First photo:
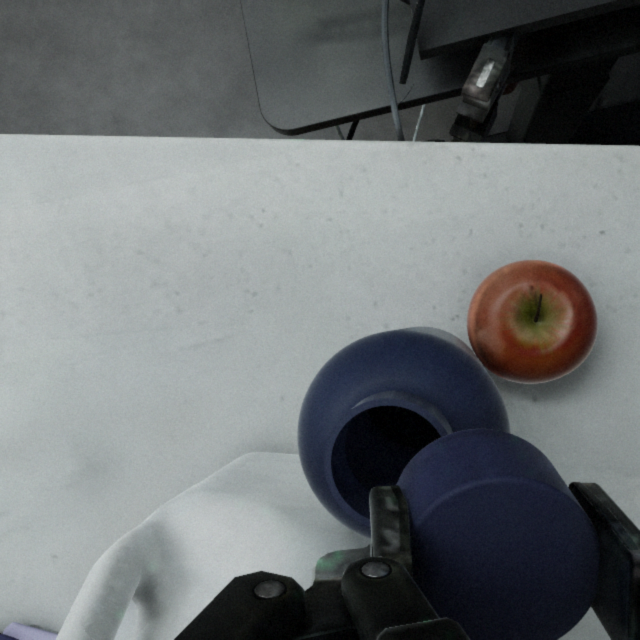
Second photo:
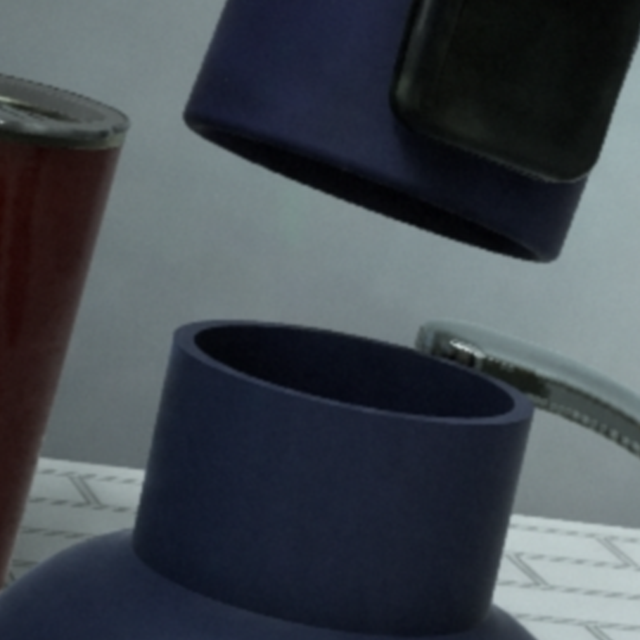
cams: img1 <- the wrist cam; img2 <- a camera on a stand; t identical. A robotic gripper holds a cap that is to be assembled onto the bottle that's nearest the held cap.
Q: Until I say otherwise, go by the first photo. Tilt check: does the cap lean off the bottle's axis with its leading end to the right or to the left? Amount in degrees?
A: 8° left
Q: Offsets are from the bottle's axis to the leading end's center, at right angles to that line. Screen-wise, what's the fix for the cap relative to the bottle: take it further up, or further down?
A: Take it further up on the screen.
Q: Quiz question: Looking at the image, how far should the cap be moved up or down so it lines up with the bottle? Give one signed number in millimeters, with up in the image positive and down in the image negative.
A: +6.8 mm
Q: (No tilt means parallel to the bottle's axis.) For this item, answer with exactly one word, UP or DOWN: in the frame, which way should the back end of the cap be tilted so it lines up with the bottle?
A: UP
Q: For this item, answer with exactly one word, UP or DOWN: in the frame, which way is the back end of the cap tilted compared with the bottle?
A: DOWN
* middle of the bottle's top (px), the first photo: [389, 464]
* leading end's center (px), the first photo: [477, 507]
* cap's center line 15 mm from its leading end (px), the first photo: [489, 539]
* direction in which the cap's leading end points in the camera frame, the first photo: [0.04, -0.22, 0.97]
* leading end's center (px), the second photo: [368, 195]
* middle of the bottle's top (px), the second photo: [355, 370]
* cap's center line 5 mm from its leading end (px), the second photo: [384, 151]
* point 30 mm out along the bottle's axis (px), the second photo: [418, 74]
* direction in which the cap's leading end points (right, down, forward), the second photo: [-0.35, 0.93, -0.08]
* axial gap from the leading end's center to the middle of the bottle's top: 13.9 mm
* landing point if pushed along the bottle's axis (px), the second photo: [340, 321]
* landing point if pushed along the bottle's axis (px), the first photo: [475, 493]
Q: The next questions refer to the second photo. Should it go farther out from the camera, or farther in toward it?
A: Farther in toward the camera, 23.9 mm.
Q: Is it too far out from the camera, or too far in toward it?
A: Too far out from the camera, 23.9 mm.
